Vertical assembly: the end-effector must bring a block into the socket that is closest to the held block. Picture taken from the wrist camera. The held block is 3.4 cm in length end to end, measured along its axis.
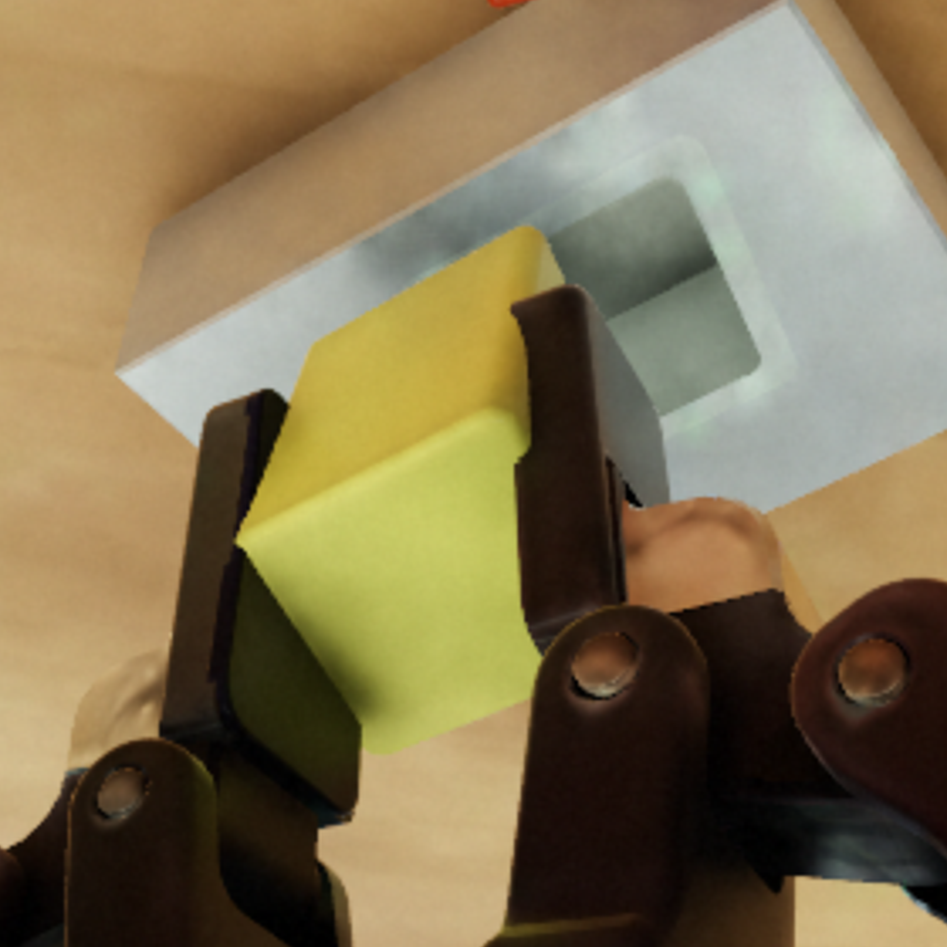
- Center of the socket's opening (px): (606, 332)
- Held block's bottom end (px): (475, 392)
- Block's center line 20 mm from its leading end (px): (452, 506)
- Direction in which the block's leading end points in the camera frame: [0.13, -0.43, 0.89]

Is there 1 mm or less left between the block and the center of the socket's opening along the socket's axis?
No
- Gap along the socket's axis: 10.6 mm
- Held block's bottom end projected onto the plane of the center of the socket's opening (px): (476, 325)

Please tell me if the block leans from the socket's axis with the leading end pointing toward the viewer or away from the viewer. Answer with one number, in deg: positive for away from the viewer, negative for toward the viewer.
12

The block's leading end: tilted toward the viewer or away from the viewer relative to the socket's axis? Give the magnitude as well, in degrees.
12° away

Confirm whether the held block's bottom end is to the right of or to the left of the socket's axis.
Left

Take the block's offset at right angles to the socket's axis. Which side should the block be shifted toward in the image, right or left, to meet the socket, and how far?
Right, 14.1 mm
